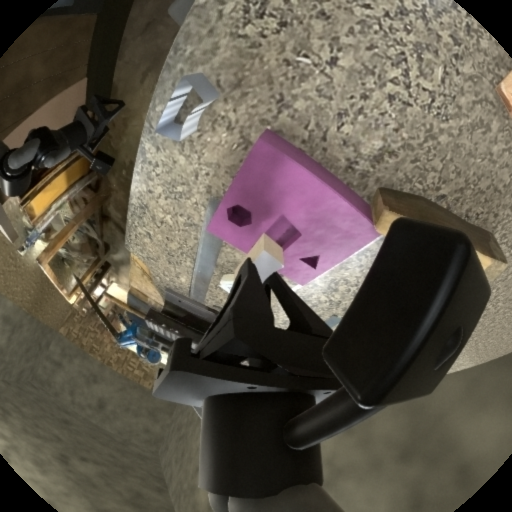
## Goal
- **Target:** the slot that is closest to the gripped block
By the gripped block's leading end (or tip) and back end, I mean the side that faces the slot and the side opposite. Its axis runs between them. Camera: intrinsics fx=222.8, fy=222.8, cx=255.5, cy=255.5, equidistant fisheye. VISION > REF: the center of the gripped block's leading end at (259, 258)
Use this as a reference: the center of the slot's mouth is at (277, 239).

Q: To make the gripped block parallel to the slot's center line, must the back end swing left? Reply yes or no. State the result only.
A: yes
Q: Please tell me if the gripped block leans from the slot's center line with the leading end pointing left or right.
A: left
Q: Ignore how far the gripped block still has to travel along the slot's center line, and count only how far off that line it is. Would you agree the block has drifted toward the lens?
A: No
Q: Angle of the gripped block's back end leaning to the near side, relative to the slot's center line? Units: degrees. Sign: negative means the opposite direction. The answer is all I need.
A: 7
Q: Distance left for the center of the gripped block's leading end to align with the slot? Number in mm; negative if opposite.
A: -9.1
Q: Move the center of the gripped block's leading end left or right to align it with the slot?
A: right
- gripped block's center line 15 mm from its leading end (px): (259, 272)
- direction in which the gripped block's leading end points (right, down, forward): [0.02, -0.71, 0.70]
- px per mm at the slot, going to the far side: 0.8
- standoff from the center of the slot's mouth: 22.3 mm
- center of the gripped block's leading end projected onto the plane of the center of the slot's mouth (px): (266, 238)
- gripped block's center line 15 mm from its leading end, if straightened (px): (254, 272)
